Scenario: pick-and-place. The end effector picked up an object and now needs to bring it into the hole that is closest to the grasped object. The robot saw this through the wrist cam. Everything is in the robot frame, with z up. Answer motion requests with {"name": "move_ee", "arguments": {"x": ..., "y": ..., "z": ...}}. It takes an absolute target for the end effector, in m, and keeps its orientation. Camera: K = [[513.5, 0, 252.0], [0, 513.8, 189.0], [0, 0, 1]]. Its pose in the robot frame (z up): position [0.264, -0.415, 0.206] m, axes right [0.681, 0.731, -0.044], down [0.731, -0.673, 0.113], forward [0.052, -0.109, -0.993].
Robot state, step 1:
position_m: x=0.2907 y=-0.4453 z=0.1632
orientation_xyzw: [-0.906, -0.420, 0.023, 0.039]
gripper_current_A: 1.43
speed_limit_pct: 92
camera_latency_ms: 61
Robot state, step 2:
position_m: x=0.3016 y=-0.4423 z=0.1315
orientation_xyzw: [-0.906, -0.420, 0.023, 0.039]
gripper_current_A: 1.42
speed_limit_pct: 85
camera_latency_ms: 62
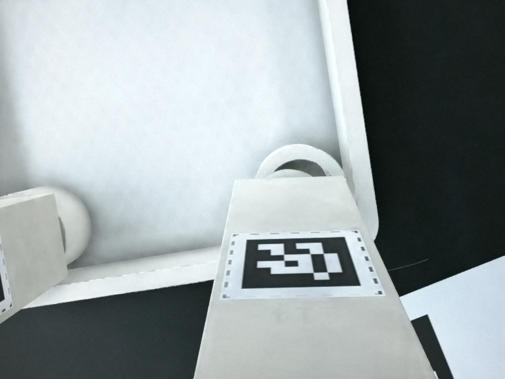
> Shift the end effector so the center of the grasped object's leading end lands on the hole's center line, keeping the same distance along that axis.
{"name": "move_ee", "arguments": {"x": 0.3045, "y": -0.4390, "z": 0.1315}}

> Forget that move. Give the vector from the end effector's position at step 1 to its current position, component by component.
x=0.0109 y=0.0030 z=-0.0317
